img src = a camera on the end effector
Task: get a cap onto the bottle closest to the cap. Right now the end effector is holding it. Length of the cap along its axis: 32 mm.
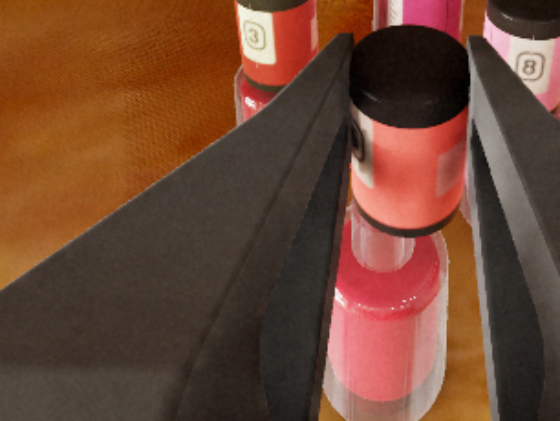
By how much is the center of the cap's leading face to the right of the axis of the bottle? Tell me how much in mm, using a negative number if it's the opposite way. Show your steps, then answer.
Lower end at (407, 188), bottle at (383, 204)
Gap along the axis ≈ 5.1 mm
Pushed straight on, it lands at (406, 206)
Its miss has a component of 23.4 px right
Scale that way ≈ 4.99 px/mm
Offset = 23.4 / 4.99 = 4.7 mm
=> 4.7
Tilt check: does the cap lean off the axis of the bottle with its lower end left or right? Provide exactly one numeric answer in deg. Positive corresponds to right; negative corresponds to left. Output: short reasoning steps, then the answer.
Lower end at (407, 188)
30 mm back along its center line: (409, 67)
If it were straight, that would be at (410, 66)
The difference has a component of 1.0 px left
At about 5.7 px/mm, that's 1.0 / 5.7 = 0.2 mm
Its tail end leans asin(0.2 / 30) = 0° that way
=> 0
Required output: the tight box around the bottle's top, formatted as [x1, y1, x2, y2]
[350, 177, 415, 233]
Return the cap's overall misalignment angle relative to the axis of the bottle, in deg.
1°
